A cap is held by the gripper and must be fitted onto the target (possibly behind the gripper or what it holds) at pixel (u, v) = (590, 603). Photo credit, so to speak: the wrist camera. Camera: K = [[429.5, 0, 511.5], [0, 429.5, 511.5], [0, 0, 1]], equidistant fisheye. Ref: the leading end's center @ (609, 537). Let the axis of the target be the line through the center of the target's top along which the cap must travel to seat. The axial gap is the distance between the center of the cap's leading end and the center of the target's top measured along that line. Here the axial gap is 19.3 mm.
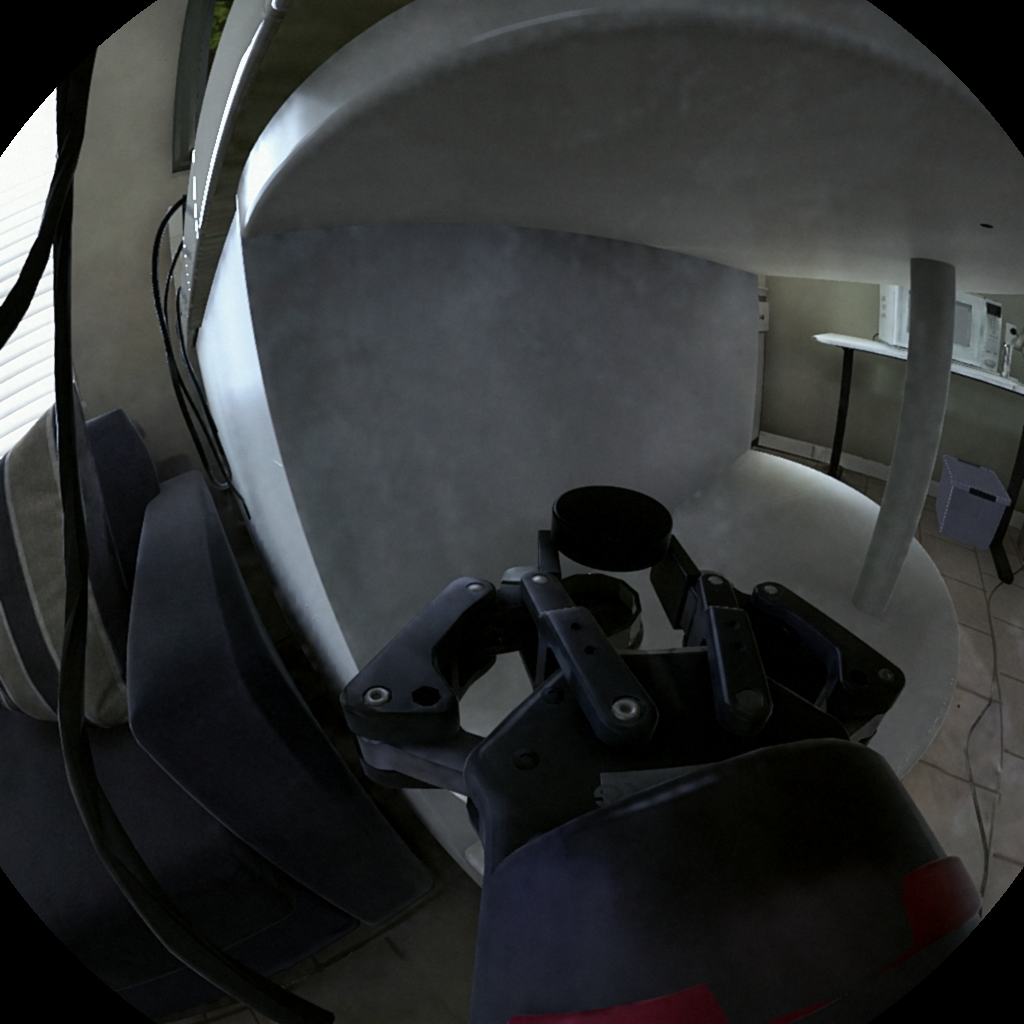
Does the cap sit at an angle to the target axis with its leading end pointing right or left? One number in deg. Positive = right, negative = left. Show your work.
Leading end at (609, 537)
10 mm back along its center line: (613, 514)
If it were straight, that would be at (610, 514)
The difference has a component of 3.0 px right
At about 2.69 px/mm, that's 3.0 / 2.69 = 1.1 mm
Its back end leans asin(1.1 / 10) = 6° that way, so its leading end points left
Answer: -6
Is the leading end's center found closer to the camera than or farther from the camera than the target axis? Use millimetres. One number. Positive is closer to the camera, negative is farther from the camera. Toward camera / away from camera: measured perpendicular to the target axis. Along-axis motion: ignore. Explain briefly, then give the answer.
Leading end at (609, 537), target at (590, 603)
Gap along the axis ≈ 19.3 mm
Pushed straight on, it lands at (608, 579)
Its miss has a component of 24.4 px farther from the camera
Scale that way ≈ 1.57 px/mm
Offset = 24.4 / 1.57 = 15.5 mm
Answer: -15.5
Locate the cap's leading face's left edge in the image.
(550, 531)
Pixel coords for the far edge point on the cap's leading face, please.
(608, 510)
